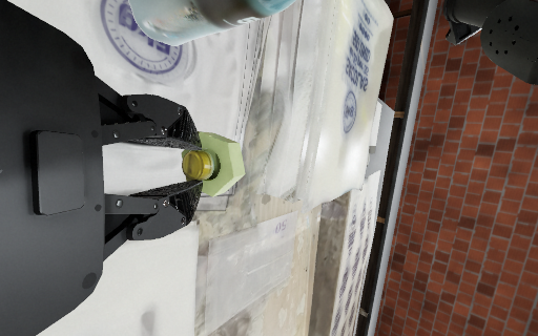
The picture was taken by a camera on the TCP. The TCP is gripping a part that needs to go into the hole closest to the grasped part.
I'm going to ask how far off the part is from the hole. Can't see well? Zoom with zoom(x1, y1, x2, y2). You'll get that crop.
zoom(170, 120, 280, 230)
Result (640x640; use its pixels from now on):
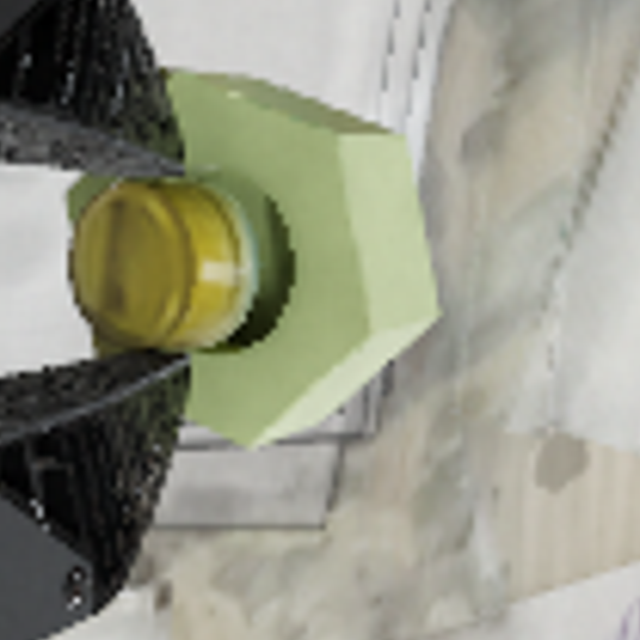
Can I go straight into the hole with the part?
Not yet. Tilt the part's back end 4 degrees down in the image and 4 degrees towards the camera, pivoting on its leading end. Move the part 1.7 mm towards the camera. Then push it straight in.
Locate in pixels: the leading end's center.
[191, 264]
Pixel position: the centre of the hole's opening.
[210, 261]
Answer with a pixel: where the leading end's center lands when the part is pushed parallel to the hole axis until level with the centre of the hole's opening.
[202, 262]
